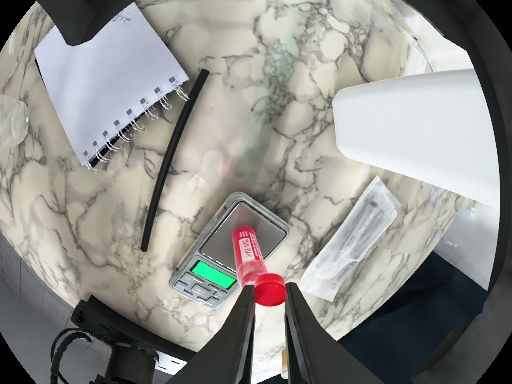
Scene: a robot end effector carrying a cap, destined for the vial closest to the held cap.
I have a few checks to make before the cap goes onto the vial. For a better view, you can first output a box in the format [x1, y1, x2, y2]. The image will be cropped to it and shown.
[220, 240, 320, 340]
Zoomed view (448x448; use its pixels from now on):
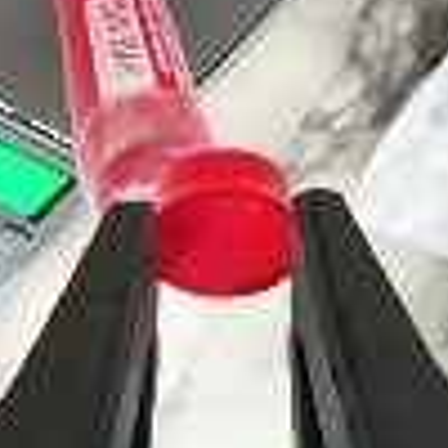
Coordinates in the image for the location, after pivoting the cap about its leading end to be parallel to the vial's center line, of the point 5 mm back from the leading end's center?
(233, 225)
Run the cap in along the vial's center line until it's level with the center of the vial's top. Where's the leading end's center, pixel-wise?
(216, 176)
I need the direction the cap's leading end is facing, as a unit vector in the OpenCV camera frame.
[0.05, -0.31, 0.95]
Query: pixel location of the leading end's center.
(223, 196)
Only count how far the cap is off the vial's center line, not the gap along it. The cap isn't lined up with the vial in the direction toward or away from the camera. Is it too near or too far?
Too near
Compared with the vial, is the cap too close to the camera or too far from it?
Too close
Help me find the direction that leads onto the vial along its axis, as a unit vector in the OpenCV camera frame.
[-0.17, -0.30, 0.94]
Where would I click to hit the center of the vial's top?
(161, 219)
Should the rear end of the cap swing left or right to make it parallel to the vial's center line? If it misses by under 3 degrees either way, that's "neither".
right
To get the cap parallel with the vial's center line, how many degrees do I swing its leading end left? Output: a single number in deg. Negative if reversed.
12
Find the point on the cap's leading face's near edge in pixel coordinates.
(211, 147)
